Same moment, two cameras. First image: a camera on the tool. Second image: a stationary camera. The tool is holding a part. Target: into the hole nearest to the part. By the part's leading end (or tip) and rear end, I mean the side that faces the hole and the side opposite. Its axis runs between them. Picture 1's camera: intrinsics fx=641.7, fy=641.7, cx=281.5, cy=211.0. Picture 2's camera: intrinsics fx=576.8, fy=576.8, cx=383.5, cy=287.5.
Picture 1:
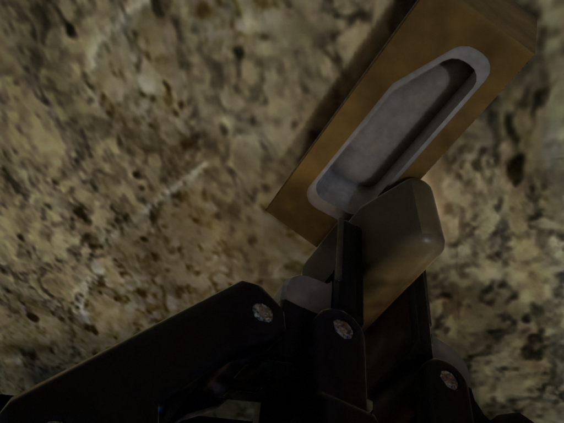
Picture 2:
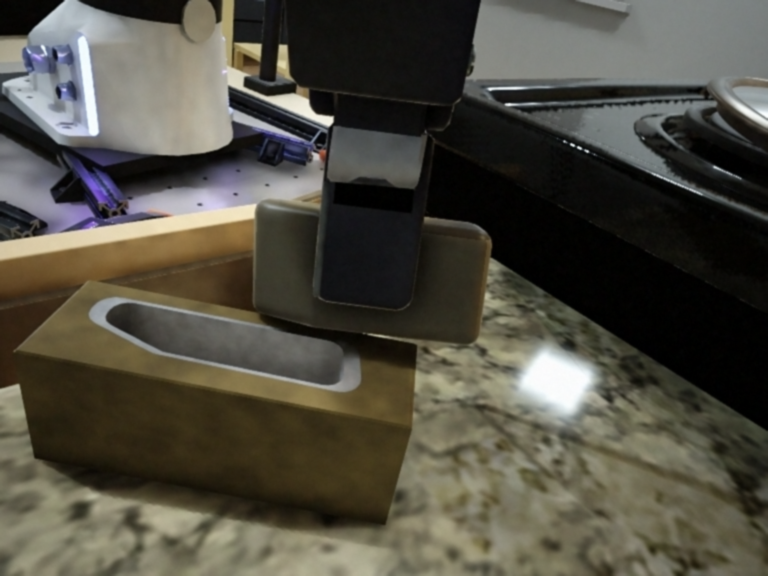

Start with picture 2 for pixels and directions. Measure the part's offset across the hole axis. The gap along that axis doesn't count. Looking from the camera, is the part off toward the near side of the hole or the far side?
Far side
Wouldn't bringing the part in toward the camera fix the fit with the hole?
Yes
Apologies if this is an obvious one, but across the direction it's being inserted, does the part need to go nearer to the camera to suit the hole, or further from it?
nearer
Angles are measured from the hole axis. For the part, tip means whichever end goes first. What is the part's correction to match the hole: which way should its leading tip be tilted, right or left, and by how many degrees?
Left, 3 degrees
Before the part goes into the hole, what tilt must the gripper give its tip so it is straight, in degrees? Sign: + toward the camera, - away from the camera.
-15°
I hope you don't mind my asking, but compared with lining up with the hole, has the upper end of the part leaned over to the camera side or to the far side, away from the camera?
Far side
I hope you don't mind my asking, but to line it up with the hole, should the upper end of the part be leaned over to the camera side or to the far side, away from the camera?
Camera side
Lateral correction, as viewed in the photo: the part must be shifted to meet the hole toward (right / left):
Left
